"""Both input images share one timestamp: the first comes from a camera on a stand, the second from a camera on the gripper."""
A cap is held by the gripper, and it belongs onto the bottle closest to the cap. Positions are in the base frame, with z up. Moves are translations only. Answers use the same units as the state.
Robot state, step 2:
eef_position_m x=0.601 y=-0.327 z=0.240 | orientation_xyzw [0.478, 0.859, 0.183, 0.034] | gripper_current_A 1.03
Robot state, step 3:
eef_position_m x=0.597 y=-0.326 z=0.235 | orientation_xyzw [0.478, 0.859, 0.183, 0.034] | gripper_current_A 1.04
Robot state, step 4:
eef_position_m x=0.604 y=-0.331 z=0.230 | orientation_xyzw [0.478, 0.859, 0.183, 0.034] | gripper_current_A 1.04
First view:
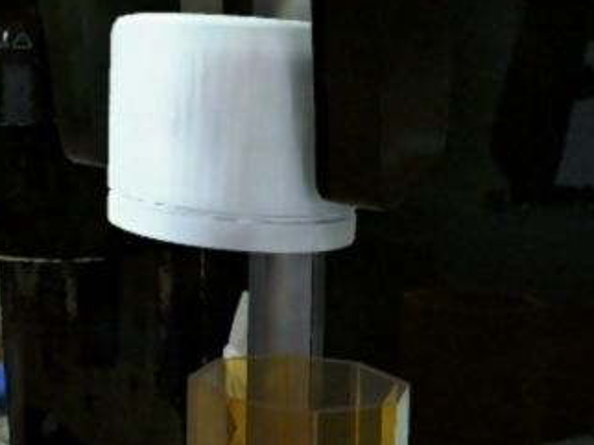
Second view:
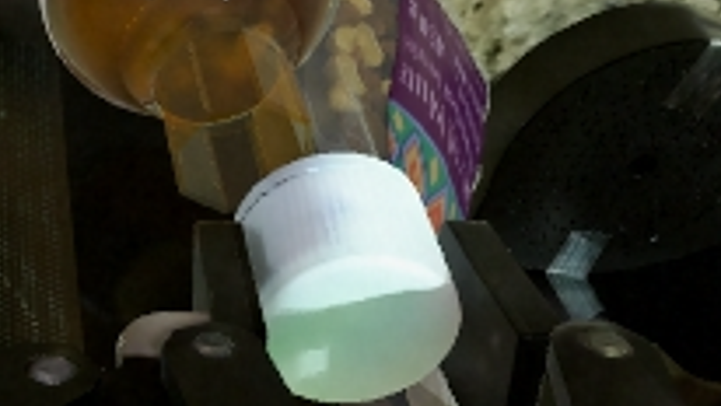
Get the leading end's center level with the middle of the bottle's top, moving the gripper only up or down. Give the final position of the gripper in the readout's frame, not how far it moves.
x=0.604 y=-0.331 z=0.212
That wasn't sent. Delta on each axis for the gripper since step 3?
x=0.007 y=-0.005 z=-0.005
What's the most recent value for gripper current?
1.04 A
